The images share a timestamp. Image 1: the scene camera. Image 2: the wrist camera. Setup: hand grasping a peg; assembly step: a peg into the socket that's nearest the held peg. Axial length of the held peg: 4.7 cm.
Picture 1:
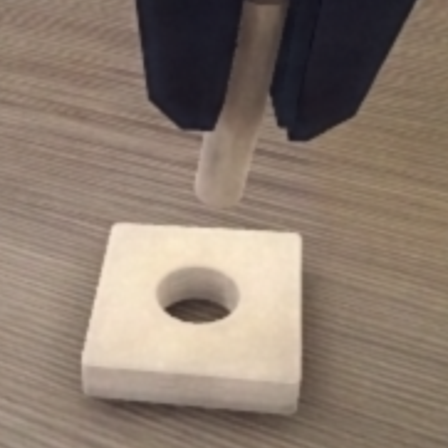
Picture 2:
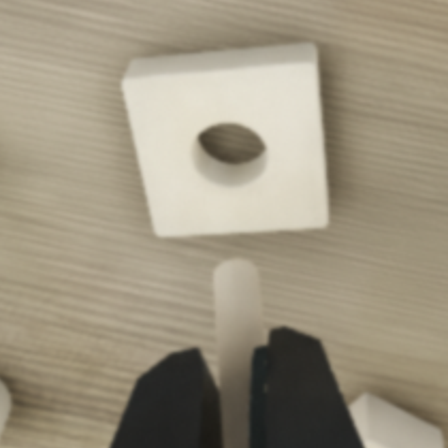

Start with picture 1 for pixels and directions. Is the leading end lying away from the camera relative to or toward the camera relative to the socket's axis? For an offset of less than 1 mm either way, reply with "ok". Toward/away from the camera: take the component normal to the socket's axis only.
Toward
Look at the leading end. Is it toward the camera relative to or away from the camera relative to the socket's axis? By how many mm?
6.6 mm toward
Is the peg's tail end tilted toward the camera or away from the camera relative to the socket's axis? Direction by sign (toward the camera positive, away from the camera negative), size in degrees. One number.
+11
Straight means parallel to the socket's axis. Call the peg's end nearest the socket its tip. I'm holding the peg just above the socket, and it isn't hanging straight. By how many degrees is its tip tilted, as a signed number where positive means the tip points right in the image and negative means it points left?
-7°
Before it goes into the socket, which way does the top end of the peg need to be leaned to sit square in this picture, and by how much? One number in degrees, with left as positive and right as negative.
7°
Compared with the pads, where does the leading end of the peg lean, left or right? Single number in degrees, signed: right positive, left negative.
0
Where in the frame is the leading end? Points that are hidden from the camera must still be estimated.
[217, 191]
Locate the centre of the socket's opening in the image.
[198, 292]
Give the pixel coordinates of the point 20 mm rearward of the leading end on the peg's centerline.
[235, 114]
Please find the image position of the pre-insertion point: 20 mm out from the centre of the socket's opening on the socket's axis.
[200, 219]
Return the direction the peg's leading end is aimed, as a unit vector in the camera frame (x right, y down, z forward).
[-0.02, 0.62, 0.78]
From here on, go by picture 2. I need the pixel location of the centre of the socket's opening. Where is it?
[229, 156]
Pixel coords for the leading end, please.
[235, 271]
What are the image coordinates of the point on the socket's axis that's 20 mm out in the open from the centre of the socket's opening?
[220, 209]
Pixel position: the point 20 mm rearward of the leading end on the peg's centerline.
[242, 357]
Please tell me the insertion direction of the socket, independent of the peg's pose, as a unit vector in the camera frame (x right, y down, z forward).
[0.06, -0.52, 0.85]
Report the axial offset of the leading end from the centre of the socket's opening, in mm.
32.2
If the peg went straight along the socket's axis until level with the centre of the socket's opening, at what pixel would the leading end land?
[247, 179]
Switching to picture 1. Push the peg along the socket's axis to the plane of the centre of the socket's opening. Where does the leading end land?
[211, 315]
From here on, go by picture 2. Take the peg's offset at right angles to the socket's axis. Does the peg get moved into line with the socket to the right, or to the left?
left
